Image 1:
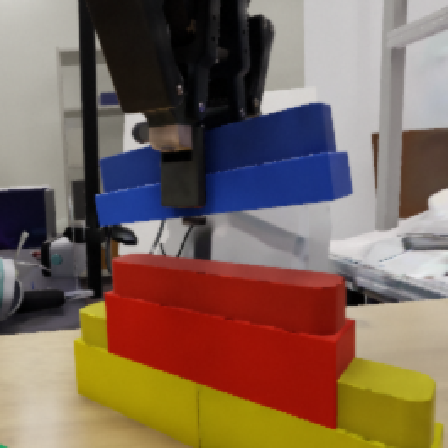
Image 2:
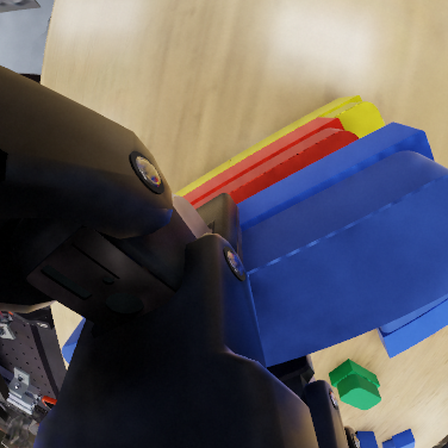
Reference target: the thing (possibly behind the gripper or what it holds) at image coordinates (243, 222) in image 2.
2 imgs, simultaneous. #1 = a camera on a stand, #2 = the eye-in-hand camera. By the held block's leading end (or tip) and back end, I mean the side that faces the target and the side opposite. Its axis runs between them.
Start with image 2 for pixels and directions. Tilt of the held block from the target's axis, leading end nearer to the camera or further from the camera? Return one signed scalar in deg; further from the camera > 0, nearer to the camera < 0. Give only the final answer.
-4

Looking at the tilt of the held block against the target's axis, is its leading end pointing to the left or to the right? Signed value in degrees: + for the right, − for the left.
5

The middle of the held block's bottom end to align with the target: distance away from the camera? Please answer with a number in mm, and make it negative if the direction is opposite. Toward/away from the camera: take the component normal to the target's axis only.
-0.2

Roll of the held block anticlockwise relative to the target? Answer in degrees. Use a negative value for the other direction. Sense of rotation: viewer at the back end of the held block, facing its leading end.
0

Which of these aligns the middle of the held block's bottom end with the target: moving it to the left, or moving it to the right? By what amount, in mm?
0.7 mm right
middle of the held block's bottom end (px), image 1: [206, 212]
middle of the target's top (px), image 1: [209, 266]
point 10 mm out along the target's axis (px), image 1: [208, 247]
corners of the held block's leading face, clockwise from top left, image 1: [98, 226], [131, 219], [353, 193], [333, 200]
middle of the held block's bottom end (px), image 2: [241, 252]
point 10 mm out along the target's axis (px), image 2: [243, 230]
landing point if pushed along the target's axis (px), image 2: [241, 222]
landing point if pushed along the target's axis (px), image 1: [208, 266]
